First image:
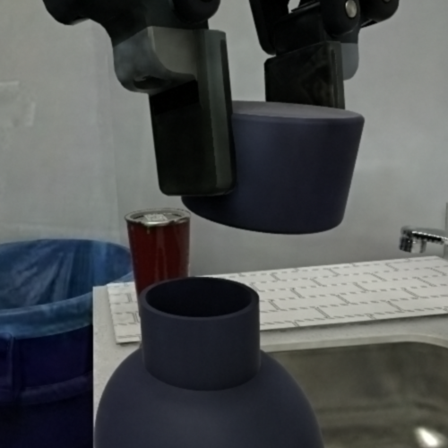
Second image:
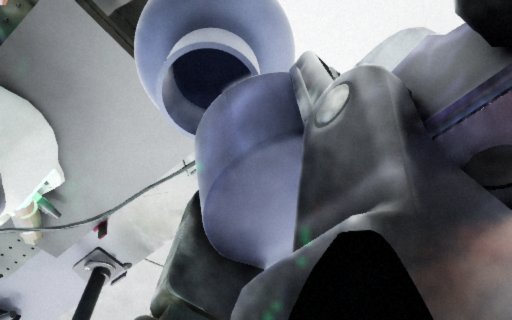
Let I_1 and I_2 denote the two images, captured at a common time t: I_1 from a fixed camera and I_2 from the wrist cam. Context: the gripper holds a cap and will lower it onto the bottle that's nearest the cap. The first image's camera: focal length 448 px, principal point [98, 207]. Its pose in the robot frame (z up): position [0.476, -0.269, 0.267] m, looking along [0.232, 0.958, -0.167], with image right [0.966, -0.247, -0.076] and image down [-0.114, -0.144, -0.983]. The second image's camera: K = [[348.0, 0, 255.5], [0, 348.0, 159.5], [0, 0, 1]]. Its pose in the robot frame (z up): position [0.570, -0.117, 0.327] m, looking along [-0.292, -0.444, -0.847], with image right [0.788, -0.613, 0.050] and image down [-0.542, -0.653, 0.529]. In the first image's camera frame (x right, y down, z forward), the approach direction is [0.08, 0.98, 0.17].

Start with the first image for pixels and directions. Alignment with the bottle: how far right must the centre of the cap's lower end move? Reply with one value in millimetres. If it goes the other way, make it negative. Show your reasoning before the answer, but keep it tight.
Leading end at [257, 207], bottle at [197, 295]
Gap along the axis ≈ 28.5 mm
Pushed straight on, it lands at [259, 303]
Its miss has a component of 61.5 px right
Scale that way ≈ 3.45 px/mm
Offset = 61.5 / 3.45 = 17.8 mm
Answer: -17.8
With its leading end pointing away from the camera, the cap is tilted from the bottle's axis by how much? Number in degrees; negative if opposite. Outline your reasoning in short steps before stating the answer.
If it were straight, the cap would be seen about 80° from end-on
It's seen about 73° from end-on
Its back end leans 80 - 73 = 7° toward the camera, so its leading end points away from the camera
Answer: 7
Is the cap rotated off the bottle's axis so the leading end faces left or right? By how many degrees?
Left, 8 deg
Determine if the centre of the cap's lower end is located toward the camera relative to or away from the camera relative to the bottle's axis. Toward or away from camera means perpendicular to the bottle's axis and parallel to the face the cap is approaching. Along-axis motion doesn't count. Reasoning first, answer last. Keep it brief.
The first image: leading end at [257, 207], bottle at [197, 295]
The second image: leading end at [270, 142], bottle at [210, 96]
Let g be the gap along the axis, d the offset away from the first image's camera, and s the offset to the right in the first image
s ≈ 17.8 mm
In the first image it looks 24.2 mm out along the axis: 0.93 g + 0.36 d - 0.02 s = 24.2
In the second image it looks 9.3 mm out along the axis: 0.37 g - 0.87 d - 0.33 s = 9.3
Solving: g = 28.5 mm, d = -5.3 mm
Answer: Toward
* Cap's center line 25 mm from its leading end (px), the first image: [271, 116]
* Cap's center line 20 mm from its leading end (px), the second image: [291, 190]
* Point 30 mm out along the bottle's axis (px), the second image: [203, 138]
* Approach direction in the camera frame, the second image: [-0.05, -0.53, 0.85]
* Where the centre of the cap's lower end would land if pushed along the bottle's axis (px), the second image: [263, 102]
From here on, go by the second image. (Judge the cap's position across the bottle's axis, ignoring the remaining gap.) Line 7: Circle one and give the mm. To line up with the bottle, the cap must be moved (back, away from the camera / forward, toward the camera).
Forward, toward the camera, 2.3 mm
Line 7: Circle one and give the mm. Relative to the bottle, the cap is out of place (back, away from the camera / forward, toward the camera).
Back, away from the camera, 2.3 mm
